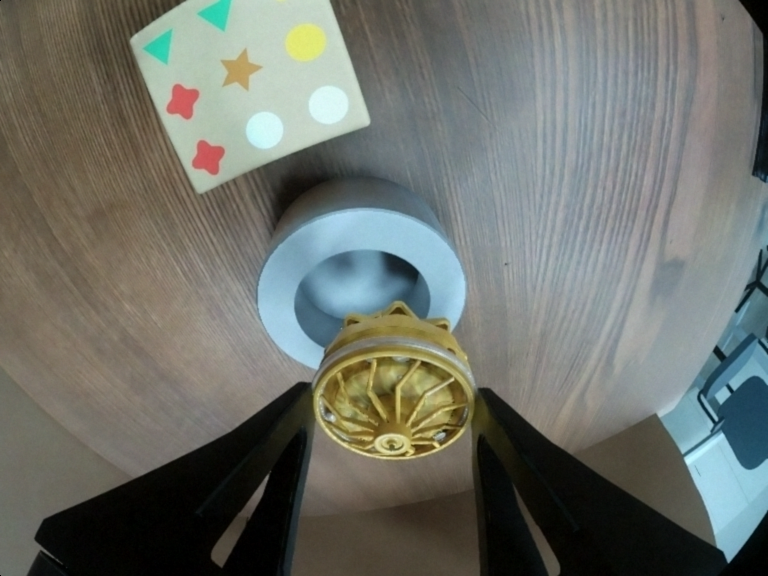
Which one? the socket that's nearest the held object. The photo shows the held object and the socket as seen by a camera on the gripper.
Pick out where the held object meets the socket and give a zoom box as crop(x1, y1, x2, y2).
crop(270, 190, 580, 500)
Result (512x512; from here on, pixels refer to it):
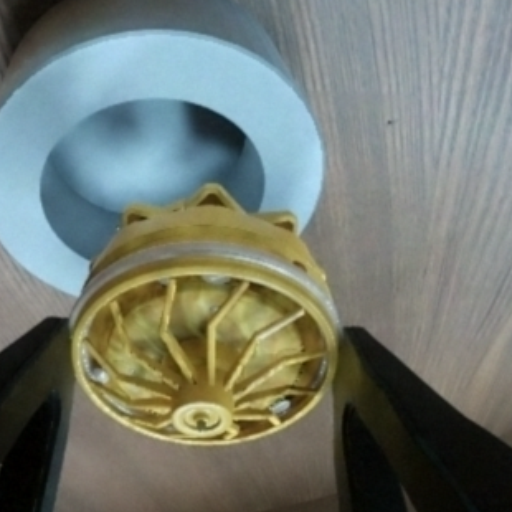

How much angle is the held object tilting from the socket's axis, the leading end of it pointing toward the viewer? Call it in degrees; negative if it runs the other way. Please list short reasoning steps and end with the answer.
If it were straight, the held object would be seen about 50° from end-on
It's seen about 39° from end-on
Its rear end leans 50 - 39 = 11° toward the viewer, so its leading end points away from the viewer
Answer: -11

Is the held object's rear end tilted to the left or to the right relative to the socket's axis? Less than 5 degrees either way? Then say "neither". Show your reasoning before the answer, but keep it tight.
Leading end at (206, 285)
30 mm back along its center line: (202, 393)
If it were straight, that would be at (228, 408)
The difference has a component of 24.3 px to the left
At about 5.72 px/mm, that's 24.3 / 5.72 = 4.2 mm
Its rear end leans asin(4.2 / 30) = 8° that way, so its leading end points to the right
Answer: left

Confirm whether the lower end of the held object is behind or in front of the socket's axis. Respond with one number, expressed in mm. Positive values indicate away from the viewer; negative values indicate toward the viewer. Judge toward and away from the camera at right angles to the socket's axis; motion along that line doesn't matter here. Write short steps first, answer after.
Leading end at (206, 285), socket at (153, 197)
Gap along the axis ≈ 19.9 mm
Pushed straight in, it lands at (195, 222)
Its miss has a component of 30.1 px away from the viewer
Scale that way ≈ 3.18 px/mm
Offset = 30.1 / 3.18 = 9.5 mm
Answer: 9.5
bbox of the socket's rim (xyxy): [39, 98, 264, 274]
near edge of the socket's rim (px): (137, 99)
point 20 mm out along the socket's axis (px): (159, 261)
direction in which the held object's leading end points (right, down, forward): [0.05, -0.44, 0.89]
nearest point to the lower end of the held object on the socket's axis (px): (159, 261)
